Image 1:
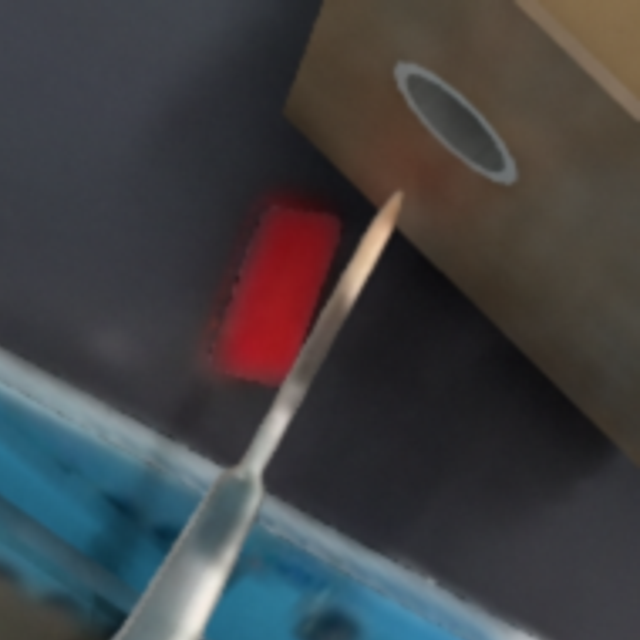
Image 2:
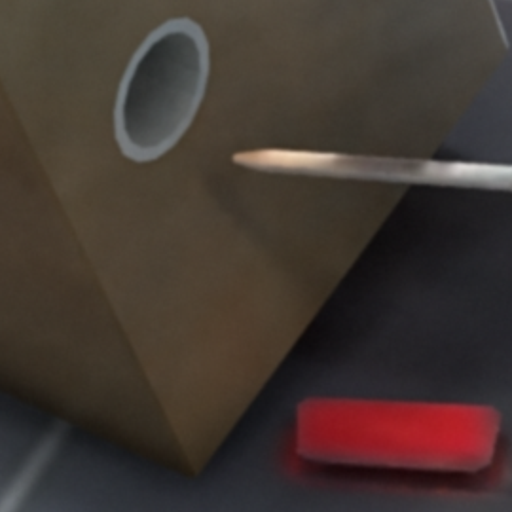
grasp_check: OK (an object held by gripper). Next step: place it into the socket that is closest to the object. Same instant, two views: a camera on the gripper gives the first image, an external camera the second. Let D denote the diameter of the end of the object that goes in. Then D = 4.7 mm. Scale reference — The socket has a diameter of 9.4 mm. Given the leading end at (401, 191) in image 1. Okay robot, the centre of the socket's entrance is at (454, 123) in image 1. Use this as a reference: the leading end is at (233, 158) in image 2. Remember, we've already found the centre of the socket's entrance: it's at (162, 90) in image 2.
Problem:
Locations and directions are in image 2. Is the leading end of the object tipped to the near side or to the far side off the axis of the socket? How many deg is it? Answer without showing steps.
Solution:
9 deg to the near side
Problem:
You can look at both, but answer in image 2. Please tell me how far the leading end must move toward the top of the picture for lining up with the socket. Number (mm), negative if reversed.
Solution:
2.8
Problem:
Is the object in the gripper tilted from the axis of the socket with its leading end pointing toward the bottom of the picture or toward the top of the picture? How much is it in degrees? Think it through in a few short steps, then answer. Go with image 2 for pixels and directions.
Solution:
Leading end at (233, 158)
20 mm back along its center line: (474, 175)
If it were straight, that would be at (439, 245)
The difference has a component of 78.1 px toward the top of the picture
At about 13.01 px/mm, that's 78.1 / 13.01 = 6.0 mm
Its rear end leans asin(6.0 / 20) = 17° that way, so its leading end points toward the bottom of the picture
Answer: 17 deg down
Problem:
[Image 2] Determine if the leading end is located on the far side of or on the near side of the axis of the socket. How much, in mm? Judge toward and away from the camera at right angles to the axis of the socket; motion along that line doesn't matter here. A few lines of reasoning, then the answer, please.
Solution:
Image 2: leading end at (233, 158), socket at (162, 90)
Image 1: leading end at (401, 191), socket at (454, 123)
Let g be the gap along the axis, d the offset away from image 2's camera, and s the offset downward in image 2
s ≈ 2.8 mm
In image 2 it looks 7.2 mm out along the axis: 0.85 g + 0.53 d = 7.2
In image 1 it looks 0.9 mm across the axis (down is positive): 0.47 d - 0.88 s = 0.9
Solving: g = 4.0 mm, d = 7.2 mm
Answer: 7.2 mm to the far side
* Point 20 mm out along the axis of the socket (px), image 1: (239, 327)
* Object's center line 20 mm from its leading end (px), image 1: (272, 429)
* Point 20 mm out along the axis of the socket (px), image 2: (369, 176)
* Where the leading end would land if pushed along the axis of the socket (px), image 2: (193, 141)
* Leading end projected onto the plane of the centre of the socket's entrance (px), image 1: (442, 152)
